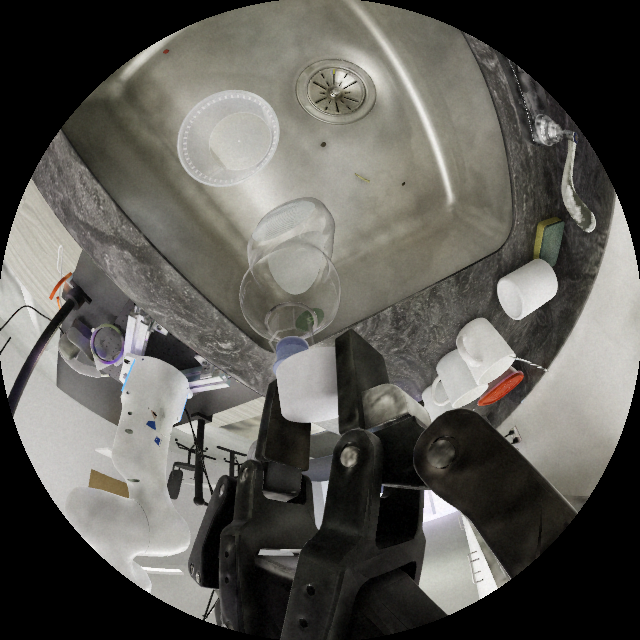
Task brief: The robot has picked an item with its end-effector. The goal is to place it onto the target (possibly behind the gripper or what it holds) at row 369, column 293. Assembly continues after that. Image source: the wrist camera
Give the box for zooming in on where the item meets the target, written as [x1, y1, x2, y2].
[240, 220, 450, 430]
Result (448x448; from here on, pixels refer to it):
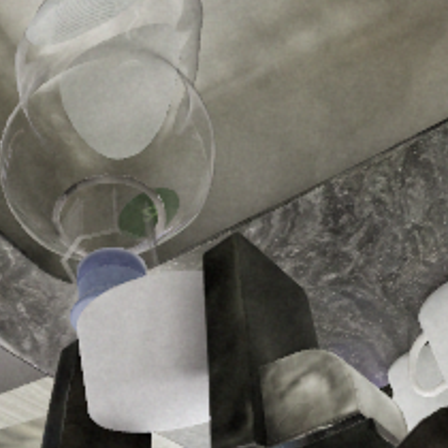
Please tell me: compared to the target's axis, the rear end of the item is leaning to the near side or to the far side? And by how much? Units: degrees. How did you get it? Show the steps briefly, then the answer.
If it were straight, the item would be seen about 55° from end-on
It's seen about 63° from end-on
Its rear end leans 63 - 55 = 8° to the far side, so its leading end points to the near side
Final answer: 8° to the far side
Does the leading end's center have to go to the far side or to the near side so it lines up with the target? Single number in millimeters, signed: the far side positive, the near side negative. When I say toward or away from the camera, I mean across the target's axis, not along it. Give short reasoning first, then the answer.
Leading end at (162, 318), target at (114, 319)
Gap along the axis ≈ 13.4 mm
Pushed straight on, it lands at (155, 264)
Its miss has a component of 51.2 px to the near side
Scale that way ≈ 2.81 px/mm
Offset = 51.2 / 2.81 = 18.2 mm
Final answer: +18.2
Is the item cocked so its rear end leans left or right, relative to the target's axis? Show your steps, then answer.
Leading end at (162, 318)
10 mm back along its center line: (173, 366)
If it were straight, that would be at (169, 364)
The difference has a component of 4.2 px right
At about 5.72 px/mm, that's 4.2 / 5.72 = 0.7 mm
Its rear end leans asin(0.7 / 10) = 4° that way, so its leading end points left
Final answer: right
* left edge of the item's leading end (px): (77, 330)
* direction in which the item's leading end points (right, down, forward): [-0.19, -0.75, 0.63]
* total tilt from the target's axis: 9°
